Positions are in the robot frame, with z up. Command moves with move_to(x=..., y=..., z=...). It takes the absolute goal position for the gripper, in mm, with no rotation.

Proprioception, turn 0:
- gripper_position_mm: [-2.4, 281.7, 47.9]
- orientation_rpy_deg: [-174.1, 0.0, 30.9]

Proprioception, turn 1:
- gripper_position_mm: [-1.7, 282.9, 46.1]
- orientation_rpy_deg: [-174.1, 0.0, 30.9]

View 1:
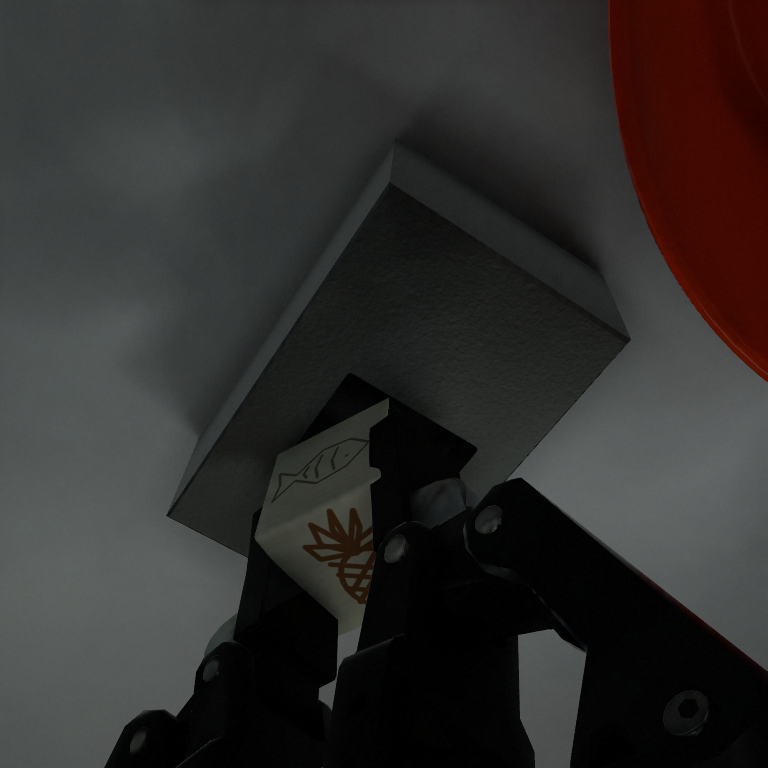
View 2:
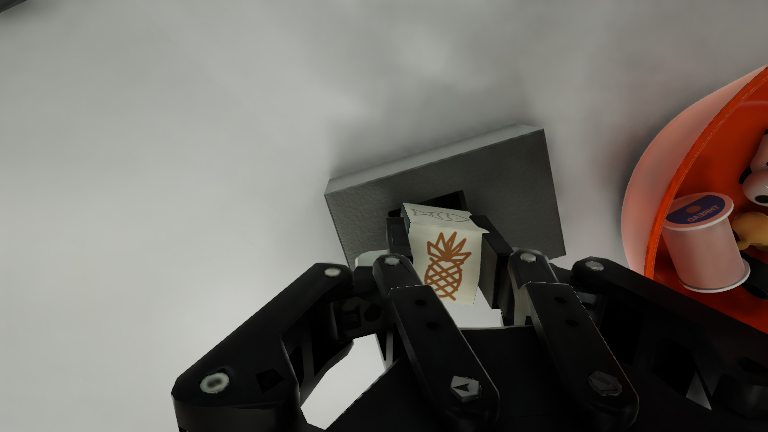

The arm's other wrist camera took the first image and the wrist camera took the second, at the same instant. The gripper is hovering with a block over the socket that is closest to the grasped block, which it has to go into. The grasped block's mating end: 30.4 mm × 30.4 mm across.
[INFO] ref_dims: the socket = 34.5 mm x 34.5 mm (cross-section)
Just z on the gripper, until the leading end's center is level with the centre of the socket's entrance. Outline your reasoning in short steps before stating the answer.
Now at [-1.7, 282.9, 46.1]
Move by [0.0, 0.0, -1.1]
x: -1.7 + 0.0 = -1.7
y: 282.9 + 0.0 = 282.9
z: 46.1 - 1.1 = 45.0
Answer: move_to(x=-1.7, y=282.9, z=45.0)
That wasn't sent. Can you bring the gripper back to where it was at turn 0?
move_to(x=-2.4, y=281.7, z=47.9)
